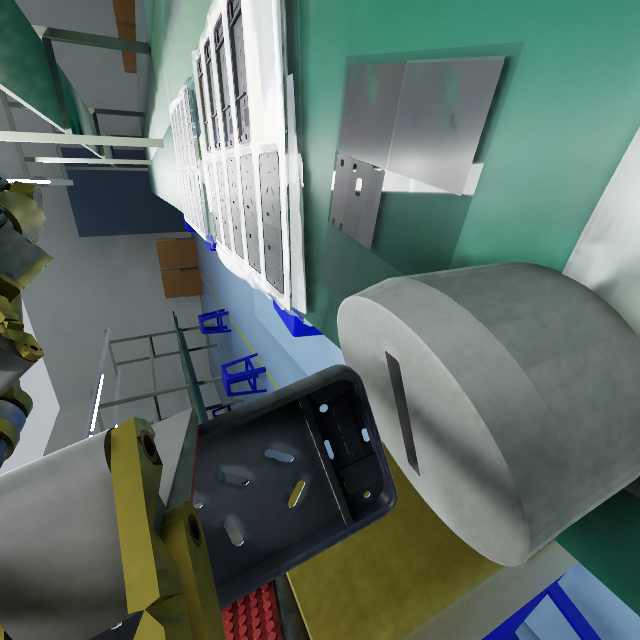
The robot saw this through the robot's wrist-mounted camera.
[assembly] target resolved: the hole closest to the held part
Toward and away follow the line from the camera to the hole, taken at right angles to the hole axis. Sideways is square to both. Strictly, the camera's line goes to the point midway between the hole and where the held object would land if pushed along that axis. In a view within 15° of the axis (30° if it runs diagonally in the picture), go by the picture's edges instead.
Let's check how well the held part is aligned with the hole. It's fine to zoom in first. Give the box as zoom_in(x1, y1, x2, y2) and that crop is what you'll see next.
zoom_in(150, 300, 460, 610)
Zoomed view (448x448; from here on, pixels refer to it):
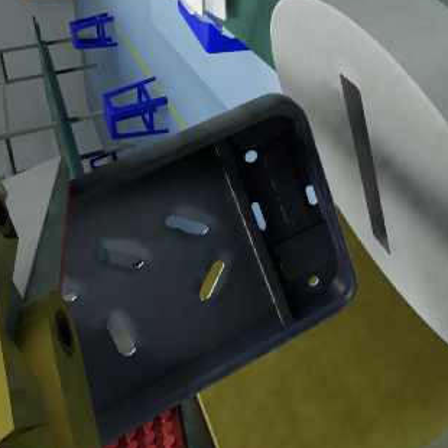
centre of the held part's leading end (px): (329, 195)
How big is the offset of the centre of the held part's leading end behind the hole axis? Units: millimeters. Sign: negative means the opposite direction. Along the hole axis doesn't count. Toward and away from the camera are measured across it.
-1.8
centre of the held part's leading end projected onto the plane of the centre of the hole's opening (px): (368, 171)
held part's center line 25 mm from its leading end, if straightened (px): (256, 238)
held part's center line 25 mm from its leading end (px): (254, 233)
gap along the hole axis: 14.4 mm
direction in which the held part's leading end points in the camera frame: [0.90, -0.37, 0.22]
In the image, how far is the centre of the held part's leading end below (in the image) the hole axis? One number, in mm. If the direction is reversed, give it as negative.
-0.5
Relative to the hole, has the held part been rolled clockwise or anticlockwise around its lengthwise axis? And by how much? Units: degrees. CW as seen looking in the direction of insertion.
15.2° anticlockwise
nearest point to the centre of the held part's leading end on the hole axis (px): (328, 197)
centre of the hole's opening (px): (367, 173)
